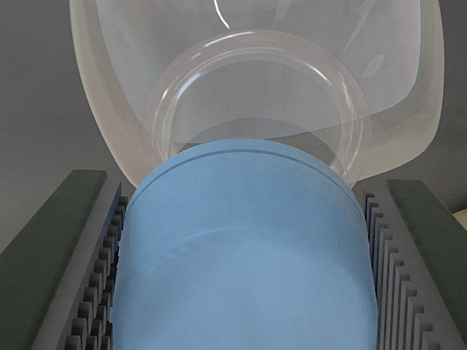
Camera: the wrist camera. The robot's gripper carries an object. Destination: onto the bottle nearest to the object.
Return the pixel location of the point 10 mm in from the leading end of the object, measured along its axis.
(243, 291)
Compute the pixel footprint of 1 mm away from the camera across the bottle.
5.9
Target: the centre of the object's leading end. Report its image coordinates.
(243, 241)
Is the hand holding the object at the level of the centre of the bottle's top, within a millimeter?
No
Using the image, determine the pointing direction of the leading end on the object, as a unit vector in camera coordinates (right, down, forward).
[0.07, -0.47, 0.88]
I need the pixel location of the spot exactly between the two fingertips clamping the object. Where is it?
(243, 268)
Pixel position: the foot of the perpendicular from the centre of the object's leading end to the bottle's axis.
(255, 231)
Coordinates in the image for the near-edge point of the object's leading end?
(244, 136)
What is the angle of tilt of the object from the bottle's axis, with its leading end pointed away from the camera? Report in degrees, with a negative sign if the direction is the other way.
-1.2
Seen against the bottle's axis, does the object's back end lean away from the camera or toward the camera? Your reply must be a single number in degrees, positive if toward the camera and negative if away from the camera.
-1.2
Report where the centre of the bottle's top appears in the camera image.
(256, 136)
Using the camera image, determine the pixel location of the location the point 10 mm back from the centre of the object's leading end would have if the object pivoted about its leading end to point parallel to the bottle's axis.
(242, 289)
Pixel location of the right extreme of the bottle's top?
(372, 139)
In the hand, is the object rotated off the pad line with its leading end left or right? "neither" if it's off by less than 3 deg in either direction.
neither
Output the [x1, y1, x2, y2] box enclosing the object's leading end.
[121, 136, 367, 337]
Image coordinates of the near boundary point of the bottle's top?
(258, 31)
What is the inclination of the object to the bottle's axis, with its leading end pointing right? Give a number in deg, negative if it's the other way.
-0.7
